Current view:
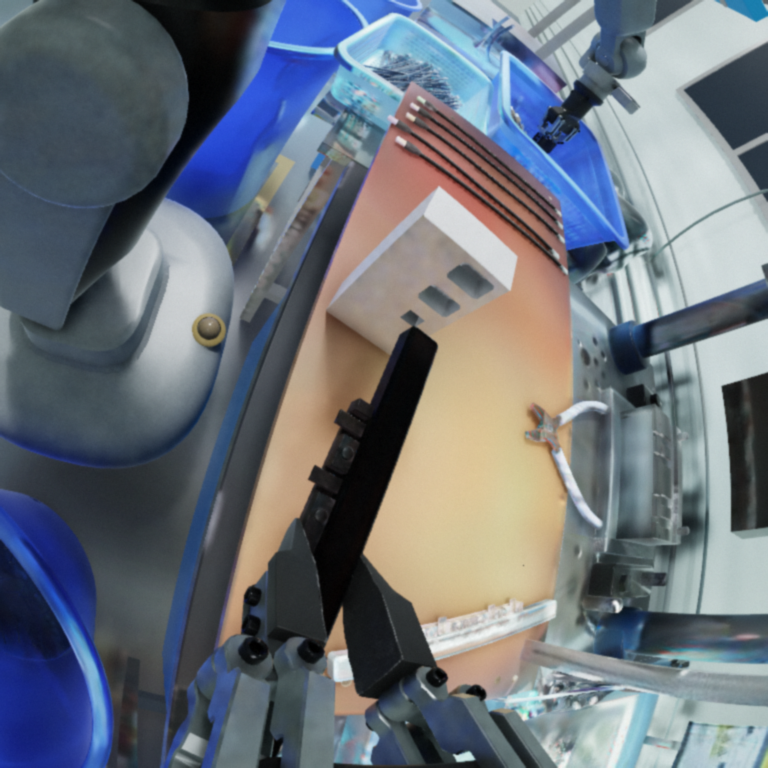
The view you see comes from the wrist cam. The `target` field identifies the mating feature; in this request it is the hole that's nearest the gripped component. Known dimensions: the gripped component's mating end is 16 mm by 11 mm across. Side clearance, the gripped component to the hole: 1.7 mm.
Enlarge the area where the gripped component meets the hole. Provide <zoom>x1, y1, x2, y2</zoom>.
<zoom>280, 220, 490, 430</zoom>
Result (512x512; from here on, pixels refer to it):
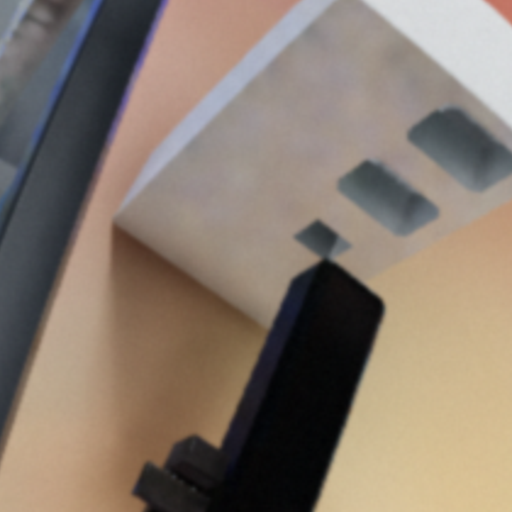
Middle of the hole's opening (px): (387, 198)
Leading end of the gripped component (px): (342, 286)
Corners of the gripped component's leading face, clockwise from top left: (293, 273), (329, 250), (391, 300), (354, 319)
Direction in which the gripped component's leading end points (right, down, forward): [0.34, -0.81, 0.48]
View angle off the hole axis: 48°
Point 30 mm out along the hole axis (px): (343, 312)
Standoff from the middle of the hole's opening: 27 mm
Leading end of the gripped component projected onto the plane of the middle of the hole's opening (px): (382, 184)
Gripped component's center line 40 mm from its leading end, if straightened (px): (268, 473)
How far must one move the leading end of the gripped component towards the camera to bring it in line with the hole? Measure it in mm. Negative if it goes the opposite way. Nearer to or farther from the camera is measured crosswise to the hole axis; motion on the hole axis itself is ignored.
-4
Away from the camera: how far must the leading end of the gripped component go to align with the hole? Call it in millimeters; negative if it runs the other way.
+4
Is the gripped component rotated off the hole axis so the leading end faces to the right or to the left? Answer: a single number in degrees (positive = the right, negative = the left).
0
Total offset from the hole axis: 4 mm
